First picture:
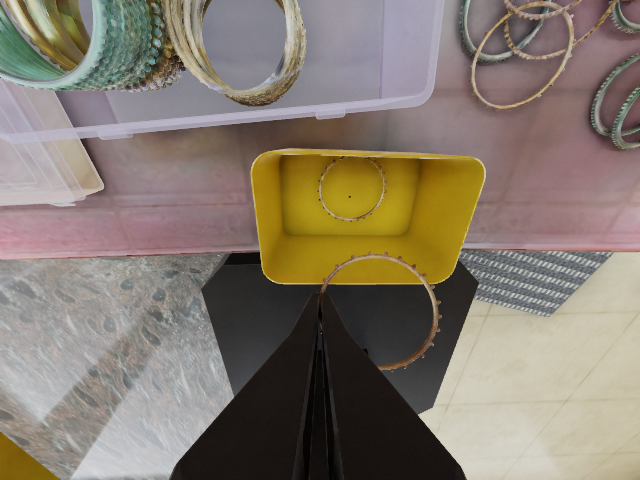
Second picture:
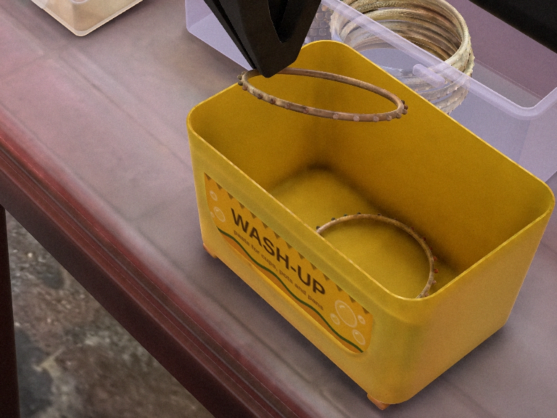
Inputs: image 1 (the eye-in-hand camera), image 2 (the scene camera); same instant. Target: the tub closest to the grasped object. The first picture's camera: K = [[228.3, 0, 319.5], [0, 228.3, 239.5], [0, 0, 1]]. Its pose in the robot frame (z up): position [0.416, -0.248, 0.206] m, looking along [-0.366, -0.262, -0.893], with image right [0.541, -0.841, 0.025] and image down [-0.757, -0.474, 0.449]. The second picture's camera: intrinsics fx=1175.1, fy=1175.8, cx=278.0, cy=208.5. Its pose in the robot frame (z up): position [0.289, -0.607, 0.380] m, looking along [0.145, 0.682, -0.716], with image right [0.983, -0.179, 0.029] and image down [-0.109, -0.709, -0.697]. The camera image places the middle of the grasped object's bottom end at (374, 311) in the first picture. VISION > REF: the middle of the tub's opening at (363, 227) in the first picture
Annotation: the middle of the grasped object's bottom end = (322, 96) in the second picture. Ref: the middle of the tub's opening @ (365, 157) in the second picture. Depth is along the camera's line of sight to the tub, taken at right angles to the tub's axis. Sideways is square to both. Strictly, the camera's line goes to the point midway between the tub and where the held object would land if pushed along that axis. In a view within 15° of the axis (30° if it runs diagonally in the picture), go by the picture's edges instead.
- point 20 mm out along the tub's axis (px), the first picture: (371, 243)
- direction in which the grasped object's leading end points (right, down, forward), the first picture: [0.19, -0.05, 0.98]
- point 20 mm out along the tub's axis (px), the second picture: (369, 117)
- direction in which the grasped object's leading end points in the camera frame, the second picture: [-0.17, 0.93, 0.33]
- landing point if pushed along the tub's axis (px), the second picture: (315, 187)
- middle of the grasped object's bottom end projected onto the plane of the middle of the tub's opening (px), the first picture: (359, 262)
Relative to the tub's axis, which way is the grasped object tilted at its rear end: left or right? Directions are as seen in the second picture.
right
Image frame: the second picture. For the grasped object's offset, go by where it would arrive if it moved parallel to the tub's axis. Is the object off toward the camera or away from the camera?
toward the camera
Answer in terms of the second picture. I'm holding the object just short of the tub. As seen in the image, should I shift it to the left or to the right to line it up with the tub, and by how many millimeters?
To the right, 17 mm
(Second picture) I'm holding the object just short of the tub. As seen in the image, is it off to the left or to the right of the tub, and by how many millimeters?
To the left, 17 mm
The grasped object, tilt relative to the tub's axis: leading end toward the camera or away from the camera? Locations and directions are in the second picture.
toward
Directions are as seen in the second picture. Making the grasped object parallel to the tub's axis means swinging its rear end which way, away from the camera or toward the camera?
toward
